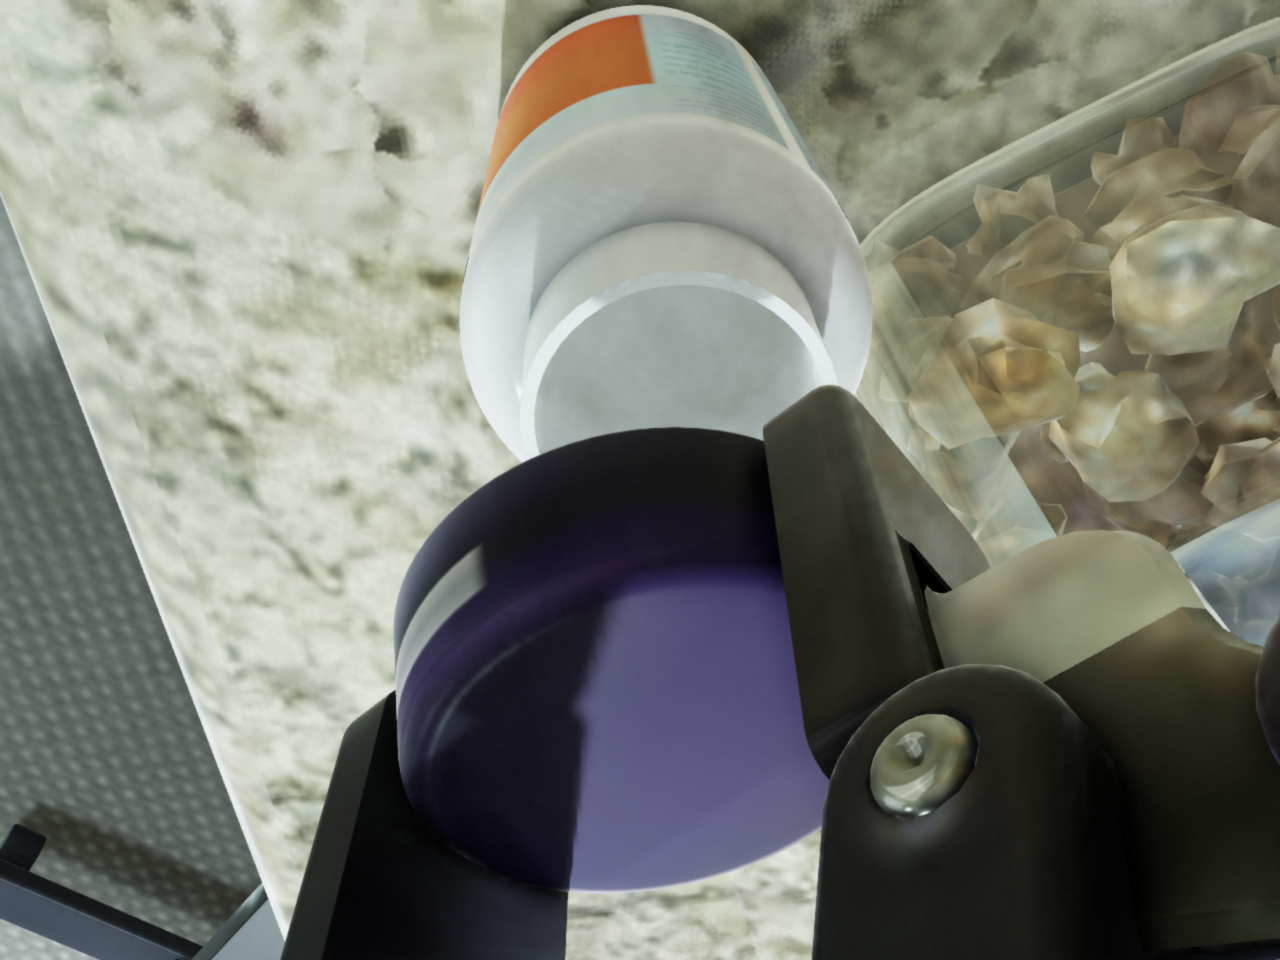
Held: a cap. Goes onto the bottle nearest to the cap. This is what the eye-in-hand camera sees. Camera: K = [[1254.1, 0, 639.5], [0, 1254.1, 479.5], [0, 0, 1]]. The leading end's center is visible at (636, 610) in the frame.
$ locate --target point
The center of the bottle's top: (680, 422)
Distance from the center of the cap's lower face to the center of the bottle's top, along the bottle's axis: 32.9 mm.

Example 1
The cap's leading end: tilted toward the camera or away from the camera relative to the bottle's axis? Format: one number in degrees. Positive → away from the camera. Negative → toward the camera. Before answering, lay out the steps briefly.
Leading end at (636, 610)
10 mm back along its center line: (659, 704)
If it were straight, that would be at (641, 688)
The difference has a component of 20.3 px away from the camera
At about 10.06 px/mm, that's 20.3 / 10.06 = 2.0 mm
Its tail end leans asin(2.0 / 10) = 12° that way, so its leading end points toward the camera
Final answer: -12
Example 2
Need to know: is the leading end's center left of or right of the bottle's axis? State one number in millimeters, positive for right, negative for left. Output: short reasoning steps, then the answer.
Leading end at (636, 610), bottle at (680, 422)
Gap along the axis ≈ 32.9 mm
Pushed straight on, it lands at (624, 427)
Its miss has a component of 56.0 px left
Scale that way ≈ 9.42 px/mm
Offset = 56.0 / 9.42 = 5.9 mm
Final answer: -5.9
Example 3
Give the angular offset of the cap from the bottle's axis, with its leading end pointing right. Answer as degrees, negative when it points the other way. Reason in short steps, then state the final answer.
Leading end at (636, 610)
10 mm back along its center line: (659, 704)
If it were straight, that would be at (641, 688)
The difference has a component of 15.5 px right
At about 12.95 px/mm, that's 15.5 / 12.95 = 1.2 mm
Its tail end leans asin(1.2 / 10) = 7° that way, so its leading end points left
Final answer: -7
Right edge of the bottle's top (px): (841, 404)
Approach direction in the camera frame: [-0.04, -0.50, 0.86]
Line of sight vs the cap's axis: 48 deg
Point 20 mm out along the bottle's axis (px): (695, 522)
